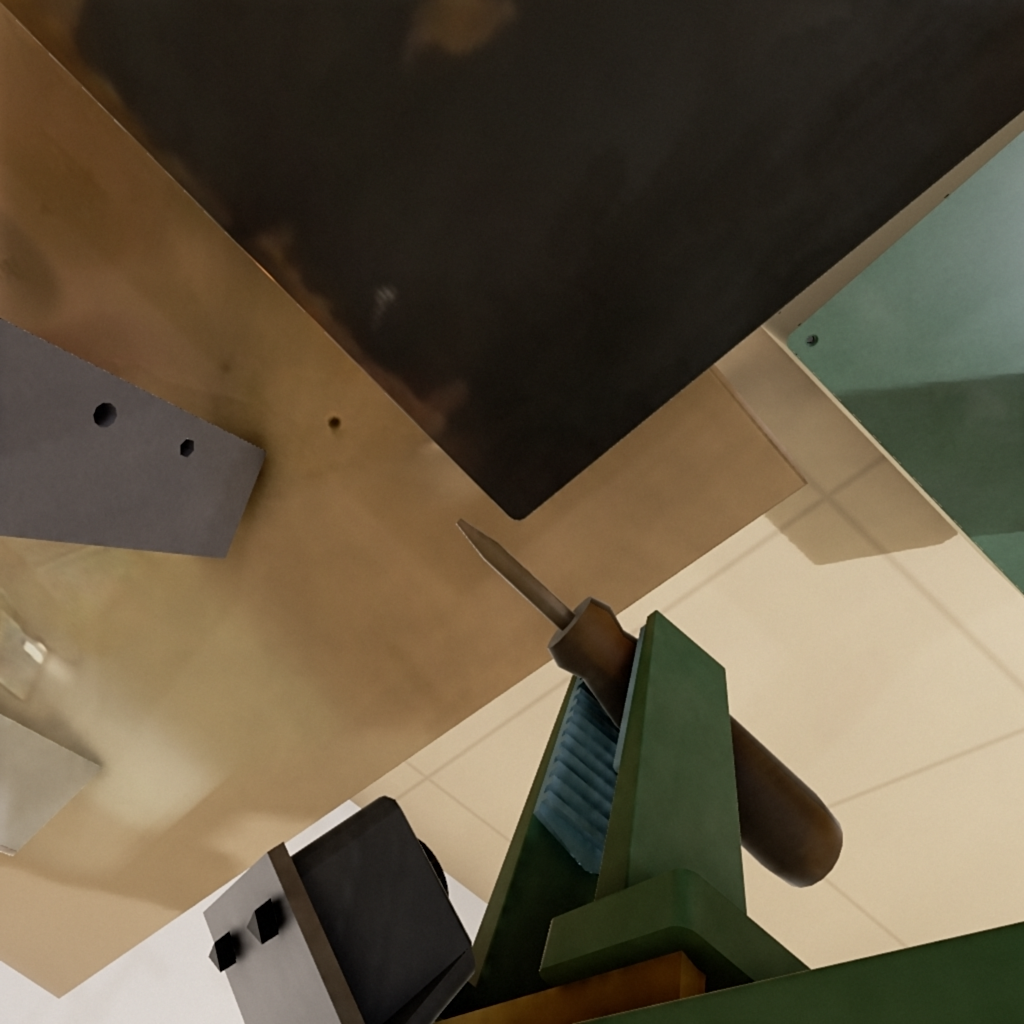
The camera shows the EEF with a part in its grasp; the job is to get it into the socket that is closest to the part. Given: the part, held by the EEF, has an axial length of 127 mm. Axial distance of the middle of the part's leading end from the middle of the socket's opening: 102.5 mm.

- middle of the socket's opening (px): (105, 415)
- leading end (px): (458, 520)
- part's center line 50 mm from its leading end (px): (596, 648)
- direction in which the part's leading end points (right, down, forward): [-0.74, -0.67, 0.06]
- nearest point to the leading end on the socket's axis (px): (451, 525)
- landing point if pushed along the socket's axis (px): (128, 415)
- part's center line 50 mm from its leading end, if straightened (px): (638, 578)
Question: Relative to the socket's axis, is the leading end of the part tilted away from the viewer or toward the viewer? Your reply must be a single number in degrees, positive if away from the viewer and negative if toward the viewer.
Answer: -3.5
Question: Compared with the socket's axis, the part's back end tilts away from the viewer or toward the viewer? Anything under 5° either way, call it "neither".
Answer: neither
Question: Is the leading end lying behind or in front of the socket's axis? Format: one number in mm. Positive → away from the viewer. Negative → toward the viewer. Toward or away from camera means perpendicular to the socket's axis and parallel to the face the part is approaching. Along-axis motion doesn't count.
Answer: 7
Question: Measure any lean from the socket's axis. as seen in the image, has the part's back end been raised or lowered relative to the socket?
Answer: it's been lowered.
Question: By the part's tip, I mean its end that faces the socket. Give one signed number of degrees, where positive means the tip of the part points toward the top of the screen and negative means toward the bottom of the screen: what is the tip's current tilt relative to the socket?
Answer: 24.9
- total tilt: 25.1°
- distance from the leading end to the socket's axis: 7 mm
